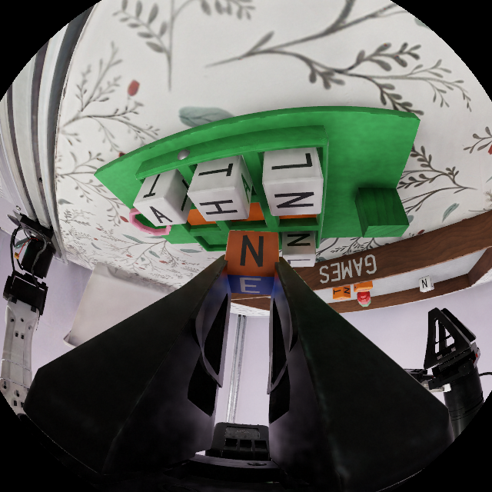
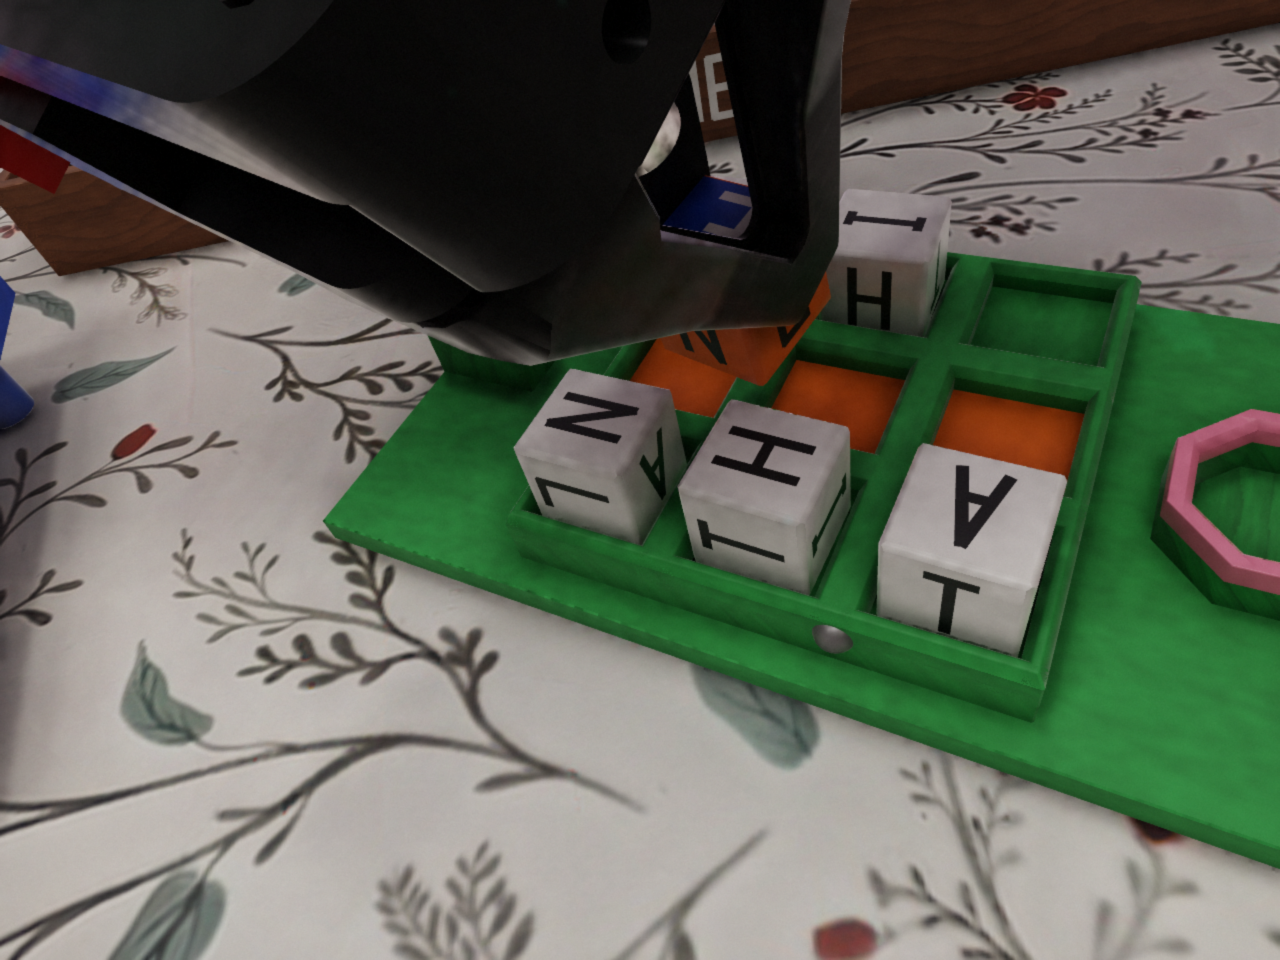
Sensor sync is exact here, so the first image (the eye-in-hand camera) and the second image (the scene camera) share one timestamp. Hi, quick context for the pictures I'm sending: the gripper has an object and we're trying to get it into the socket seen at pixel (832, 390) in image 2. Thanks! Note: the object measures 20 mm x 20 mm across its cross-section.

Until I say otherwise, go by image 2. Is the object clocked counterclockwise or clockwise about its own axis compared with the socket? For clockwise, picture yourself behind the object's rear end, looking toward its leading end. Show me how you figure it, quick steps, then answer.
Across its leading end, its midline runs from [711, 370] to [781, 280]
Matched to the socket, that would run from [724, 374] to [768, 278]
So it's rolled about 13° clockwise
So: clockwise
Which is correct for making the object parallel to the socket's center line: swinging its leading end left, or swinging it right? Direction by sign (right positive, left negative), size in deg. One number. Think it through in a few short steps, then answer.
Leading end at [747, 324]
20 mm back along its center line: [717, 229]
If it were straight, that would be at [734, 216]
The difference has a component of 17.1 px left
At about 7.14 px/mm, that's 17.1 / 7.14 = 2.4 mm
Its rear end leans asin(2.4 / 20) = 7° that way, so its leading end points right
So: -7
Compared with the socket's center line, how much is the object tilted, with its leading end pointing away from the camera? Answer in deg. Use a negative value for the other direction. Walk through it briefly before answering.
If it were straight, the object would be seen about 50° from end-on
It's seen about 44° from end-on
Its rear end leans 50 - 44 = 6° toward the camera, so its leading end points away from the camera
So: 6
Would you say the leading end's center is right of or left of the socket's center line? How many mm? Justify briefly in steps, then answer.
Leading end at [747, 324], socket at [832, 390]
Gap along the axis ≈ 21.5 mm
Pushed straight in, it lands at [758, 418]
Its miss has a component of 75.5 px left
Scale that way ≈ 5.76 px/mm
Offset = 75.5 / 5.76 = 13.1 mm
So: left, 13.1 mm
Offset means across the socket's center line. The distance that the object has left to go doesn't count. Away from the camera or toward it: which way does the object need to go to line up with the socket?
away
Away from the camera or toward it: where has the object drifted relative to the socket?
Toward it
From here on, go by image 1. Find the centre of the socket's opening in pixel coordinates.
[243, 217]
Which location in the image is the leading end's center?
[253, 244]
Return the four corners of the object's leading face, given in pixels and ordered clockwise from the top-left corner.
[228, 228], [278, 230], [274, 257], [232, 255]
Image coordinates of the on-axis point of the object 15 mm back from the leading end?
[251, 274]
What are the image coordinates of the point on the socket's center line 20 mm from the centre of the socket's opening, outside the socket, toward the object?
[238, 250]
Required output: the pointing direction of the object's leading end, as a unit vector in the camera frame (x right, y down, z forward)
[0.07, -0.82, 0.57]
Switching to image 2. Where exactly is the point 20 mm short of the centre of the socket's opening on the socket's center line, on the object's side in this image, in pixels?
[829, 302]
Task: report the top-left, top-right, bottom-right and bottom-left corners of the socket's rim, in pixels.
[792, 336], [917, 358], [877, 453], [745, 423]
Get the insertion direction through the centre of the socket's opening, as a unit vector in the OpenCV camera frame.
[0.18, 0.64, 0.75]
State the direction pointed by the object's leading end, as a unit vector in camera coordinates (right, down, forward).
[0.30, 0.53, 0.79]
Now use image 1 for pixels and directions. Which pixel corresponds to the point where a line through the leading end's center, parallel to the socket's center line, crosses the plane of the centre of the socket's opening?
[256, 205]
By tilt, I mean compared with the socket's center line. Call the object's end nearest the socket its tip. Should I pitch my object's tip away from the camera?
No.
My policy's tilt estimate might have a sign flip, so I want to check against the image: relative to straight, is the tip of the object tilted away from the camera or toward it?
The tip is tilted away from the camera.
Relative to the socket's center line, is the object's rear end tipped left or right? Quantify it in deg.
right, 1°
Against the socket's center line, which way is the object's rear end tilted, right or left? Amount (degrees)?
right, 1°
